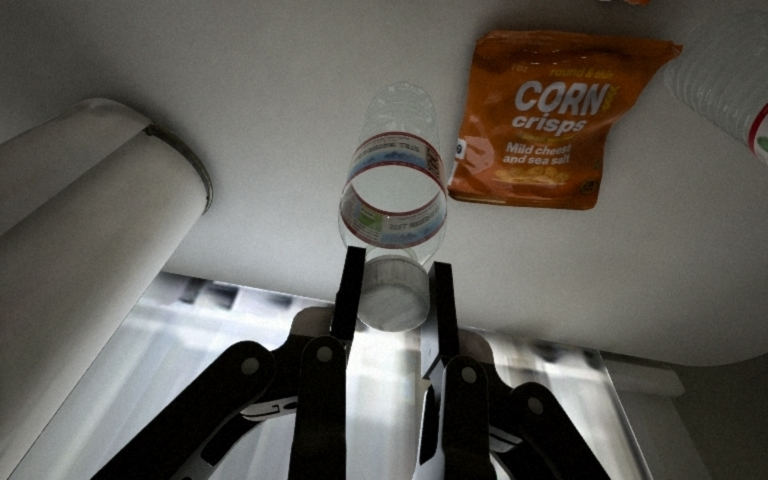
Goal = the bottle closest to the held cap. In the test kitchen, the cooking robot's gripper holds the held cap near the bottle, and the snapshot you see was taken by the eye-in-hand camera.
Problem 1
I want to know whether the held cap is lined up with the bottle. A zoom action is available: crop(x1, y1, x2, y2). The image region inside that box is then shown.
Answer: crop(260, 100, 540, 380)
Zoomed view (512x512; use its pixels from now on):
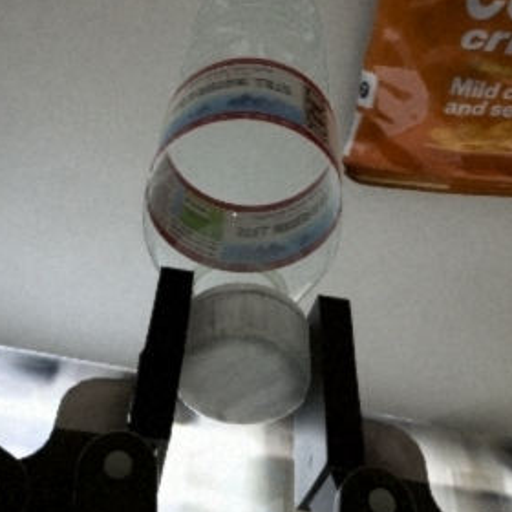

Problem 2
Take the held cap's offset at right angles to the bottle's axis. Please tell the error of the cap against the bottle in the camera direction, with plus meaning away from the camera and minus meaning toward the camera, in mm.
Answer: -23 mm

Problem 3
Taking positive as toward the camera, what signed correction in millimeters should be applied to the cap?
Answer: -23 mm

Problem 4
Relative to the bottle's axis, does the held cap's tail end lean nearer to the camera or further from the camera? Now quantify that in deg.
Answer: nearer, 6°

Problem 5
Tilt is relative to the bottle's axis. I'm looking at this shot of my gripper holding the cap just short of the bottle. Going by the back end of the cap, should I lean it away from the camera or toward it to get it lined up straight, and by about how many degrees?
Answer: Away from the camera, 6°

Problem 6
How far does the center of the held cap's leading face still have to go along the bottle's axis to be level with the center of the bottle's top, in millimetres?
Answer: 31 mm

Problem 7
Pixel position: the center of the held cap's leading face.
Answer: (243, 332)

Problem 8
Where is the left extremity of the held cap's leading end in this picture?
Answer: (177, 327)

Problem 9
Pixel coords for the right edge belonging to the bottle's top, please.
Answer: (288, 302)

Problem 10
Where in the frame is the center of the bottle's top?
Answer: (235, 298)

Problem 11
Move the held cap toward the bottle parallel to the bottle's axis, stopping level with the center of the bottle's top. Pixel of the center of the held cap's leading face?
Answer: (249, 237)

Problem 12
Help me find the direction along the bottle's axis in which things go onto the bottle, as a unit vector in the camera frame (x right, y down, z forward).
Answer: [0.07, -0.69, 0.72]

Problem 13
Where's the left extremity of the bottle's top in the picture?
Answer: (182, 293)

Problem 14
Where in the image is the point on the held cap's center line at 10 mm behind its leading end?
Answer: (241, 367)

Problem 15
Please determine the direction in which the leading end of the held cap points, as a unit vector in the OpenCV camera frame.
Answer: [0.05, -0.62, 0.79]
